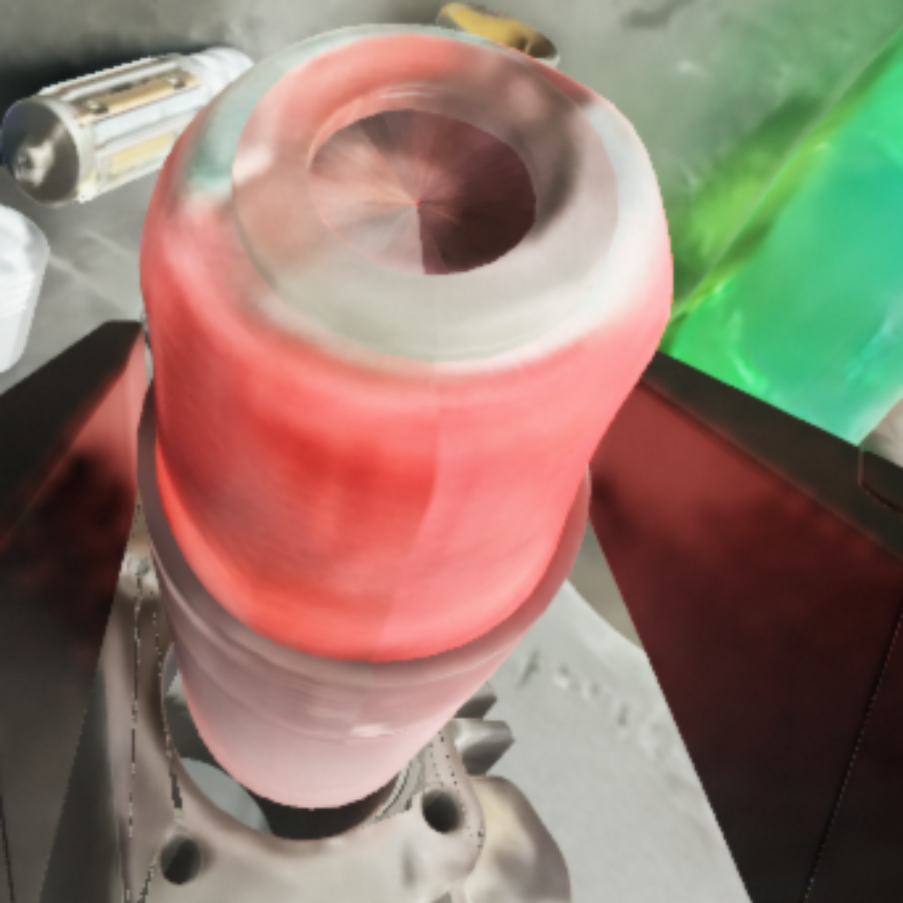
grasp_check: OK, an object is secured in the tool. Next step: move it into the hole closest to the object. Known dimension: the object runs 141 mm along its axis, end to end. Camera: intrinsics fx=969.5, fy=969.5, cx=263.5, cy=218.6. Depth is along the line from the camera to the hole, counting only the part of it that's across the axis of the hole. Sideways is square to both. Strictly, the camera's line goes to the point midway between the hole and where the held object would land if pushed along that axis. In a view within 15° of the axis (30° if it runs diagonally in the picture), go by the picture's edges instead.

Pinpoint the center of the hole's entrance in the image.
x=285, y=701
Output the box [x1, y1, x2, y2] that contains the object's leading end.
[183, 535, 436, 808]
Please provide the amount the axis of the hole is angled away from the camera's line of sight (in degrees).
35
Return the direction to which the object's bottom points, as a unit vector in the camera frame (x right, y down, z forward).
[-0.02, 0.60, 0.80]
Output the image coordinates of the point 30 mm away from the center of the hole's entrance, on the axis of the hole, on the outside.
x=342, y=610
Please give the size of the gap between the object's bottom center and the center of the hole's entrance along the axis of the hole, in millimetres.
13.8
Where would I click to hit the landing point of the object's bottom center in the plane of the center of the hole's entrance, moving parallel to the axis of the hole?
x=285, y=701
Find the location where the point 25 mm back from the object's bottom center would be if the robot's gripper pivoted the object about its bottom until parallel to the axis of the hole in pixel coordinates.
x=360, y=580
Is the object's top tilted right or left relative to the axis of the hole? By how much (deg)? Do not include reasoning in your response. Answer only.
4° left
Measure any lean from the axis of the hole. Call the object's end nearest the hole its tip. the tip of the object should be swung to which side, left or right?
left
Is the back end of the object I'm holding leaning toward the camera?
Yes.
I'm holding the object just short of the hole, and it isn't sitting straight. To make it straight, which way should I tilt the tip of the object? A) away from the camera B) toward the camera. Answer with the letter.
B
